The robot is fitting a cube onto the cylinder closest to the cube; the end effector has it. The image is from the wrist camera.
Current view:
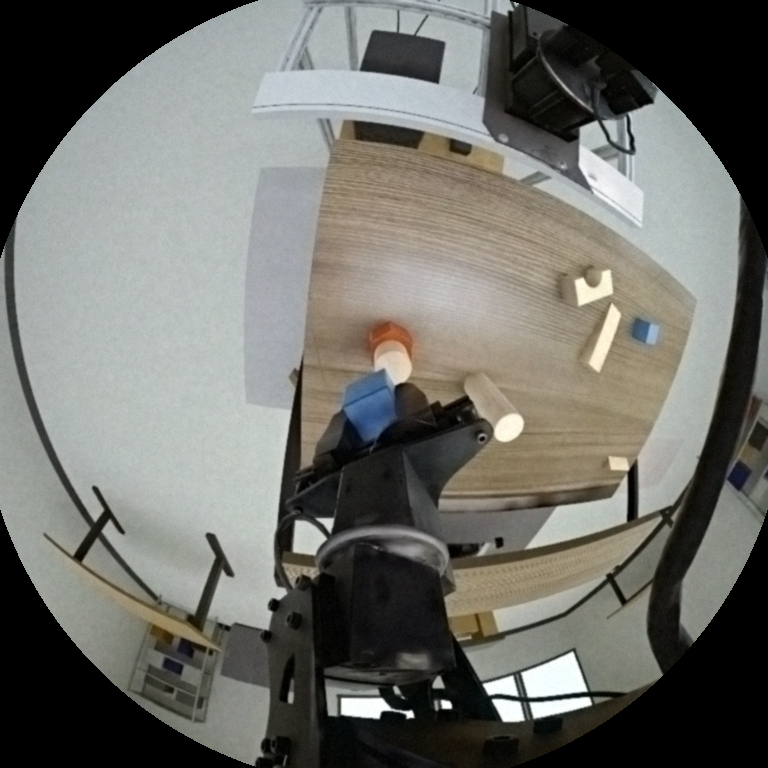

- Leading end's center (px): (374, 394)
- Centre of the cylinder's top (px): (393, 368)
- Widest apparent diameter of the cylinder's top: 37 px
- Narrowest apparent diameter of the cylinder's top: 35 px
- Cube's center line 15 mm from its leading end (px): (374, 404)
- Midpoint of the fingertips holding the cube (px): (379, 411)
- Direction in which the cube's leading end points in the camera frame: [-0.05, -0.40, 0.92]
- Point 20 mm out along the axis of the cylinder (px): (395, 379)
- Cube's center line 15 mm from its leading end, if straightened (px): (374, 405)
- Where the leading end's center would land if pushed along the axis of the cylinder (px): (373, 375)

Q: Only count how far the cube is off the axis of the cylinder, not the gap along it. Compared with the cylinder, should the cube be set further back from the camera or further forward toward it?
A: Further forward

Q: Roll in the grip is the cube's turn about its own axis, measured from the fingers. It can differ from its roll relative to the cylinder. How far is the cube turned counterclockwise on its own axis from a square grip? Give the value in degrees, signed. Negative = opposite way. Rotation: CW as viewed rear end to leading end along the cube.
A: -1
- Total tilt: 1 degree
